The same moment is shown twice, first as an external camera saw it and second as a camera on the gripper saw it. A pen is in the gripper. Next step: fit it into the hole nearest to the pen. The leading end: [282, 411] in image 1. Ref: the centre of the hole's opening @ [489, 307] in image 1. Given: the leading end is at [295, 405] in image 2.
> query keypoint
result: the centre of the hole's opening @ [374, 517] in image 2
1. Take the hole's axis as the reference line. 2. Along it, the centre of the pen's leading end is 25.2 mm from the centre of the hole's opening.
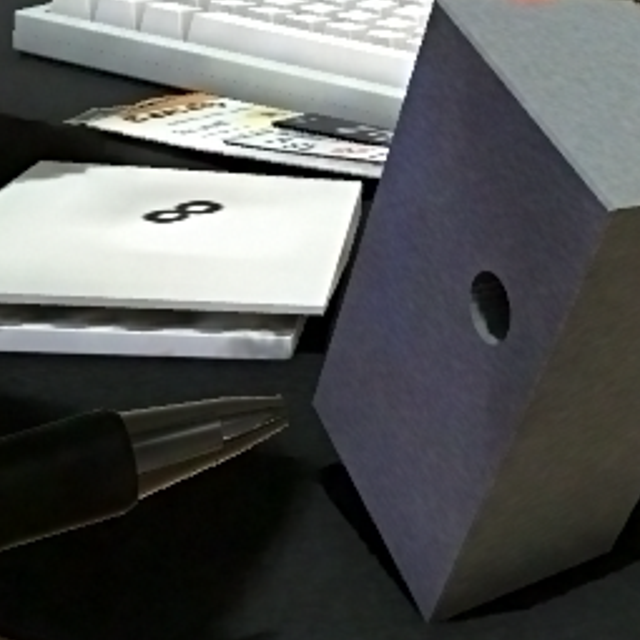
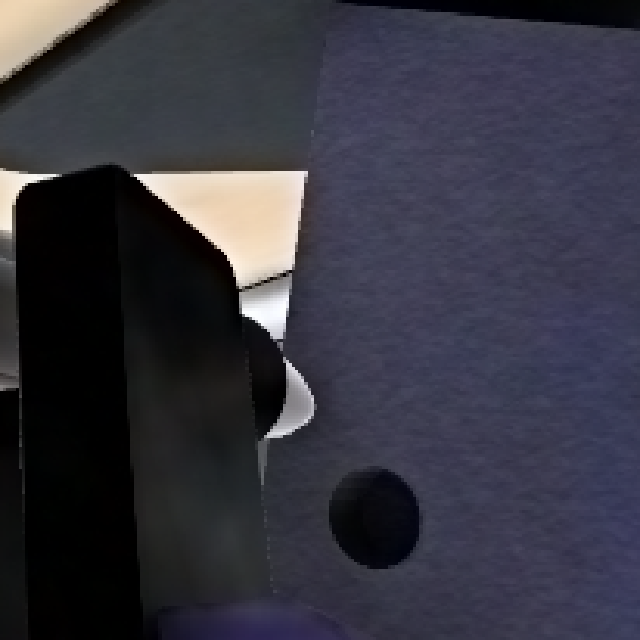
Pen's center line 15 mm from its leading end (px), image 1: [143, 451]
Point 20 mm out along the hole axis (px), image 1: [341, 336]
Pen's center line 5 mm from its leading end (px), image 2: [277, 399]
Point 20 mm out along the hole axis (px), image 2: [308, 522]
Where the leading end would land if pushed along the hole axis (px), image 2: [378, 412]
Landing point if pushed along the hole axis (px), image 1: [471, 366]

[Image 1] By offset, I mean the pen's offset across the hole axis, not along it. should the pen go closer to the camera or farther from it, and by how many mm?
closer to the camera, 7.3 mm

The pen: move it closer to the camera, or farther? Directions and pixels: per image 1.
Closer

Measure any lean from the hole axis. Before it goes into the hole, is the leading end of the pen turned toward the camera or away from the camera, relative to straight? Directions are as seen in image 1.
toward

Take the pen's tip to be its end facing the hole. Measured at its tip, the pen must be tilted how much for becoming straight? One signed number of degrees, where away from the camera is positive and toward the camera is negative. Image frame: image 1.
+3°

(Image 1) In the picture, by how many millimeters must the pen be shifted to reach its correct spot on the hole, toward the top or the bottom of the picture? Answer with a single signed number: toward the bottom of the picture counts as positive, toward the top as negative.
-7.0 mm

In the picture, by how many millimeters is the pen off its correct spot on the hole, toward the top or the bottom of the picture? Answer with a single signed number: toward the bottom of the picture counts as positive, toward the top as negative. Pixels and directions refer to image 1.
+7.0 mm
